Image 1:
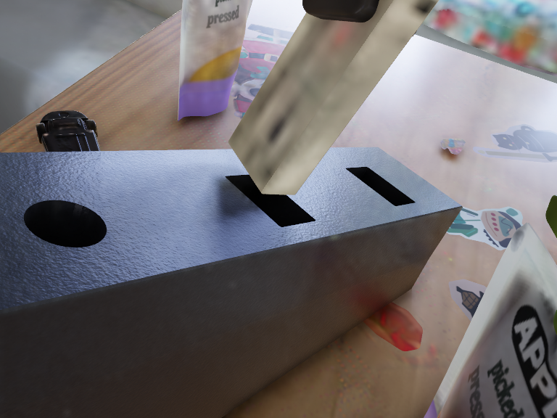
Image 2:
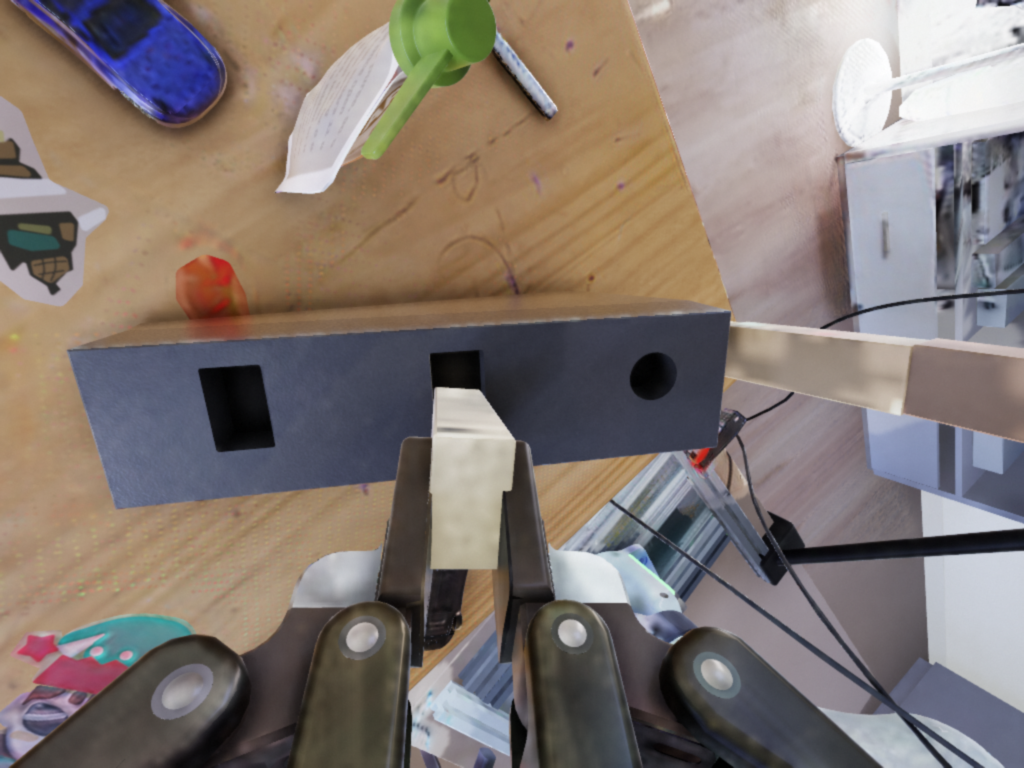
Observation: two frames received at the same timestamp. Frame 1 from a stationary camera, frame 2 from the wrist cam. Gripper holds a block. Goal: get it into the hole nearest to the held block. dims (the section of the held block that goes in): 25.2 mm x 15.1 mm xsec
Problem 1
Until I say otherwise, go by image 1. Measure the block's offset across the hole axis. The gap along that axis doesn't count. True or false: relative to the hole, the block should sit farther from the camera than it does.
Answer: False

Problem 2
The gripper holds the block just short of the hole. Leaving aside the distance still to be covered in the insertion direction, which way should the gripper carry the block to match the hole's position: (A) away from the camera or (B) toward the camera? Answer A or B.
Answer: B

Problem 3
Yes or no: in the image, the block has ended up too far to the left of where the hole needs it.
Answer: Yes

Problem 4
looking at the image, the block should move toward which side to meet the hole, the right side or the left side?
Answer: the right side

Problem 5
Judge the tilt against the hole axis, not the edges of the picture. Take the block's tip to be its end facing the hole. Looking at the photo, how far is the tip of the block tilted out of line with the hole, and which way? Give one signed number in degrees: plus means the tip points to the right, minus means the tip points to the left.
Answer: -8°

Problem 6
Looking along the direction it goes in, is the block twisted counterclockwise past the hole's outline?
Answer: No.

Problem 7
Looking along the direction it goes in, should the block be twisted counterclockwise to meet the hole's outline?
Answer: Yes.

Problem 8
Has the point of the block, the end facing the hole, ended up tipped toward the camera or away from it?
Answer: Away from it
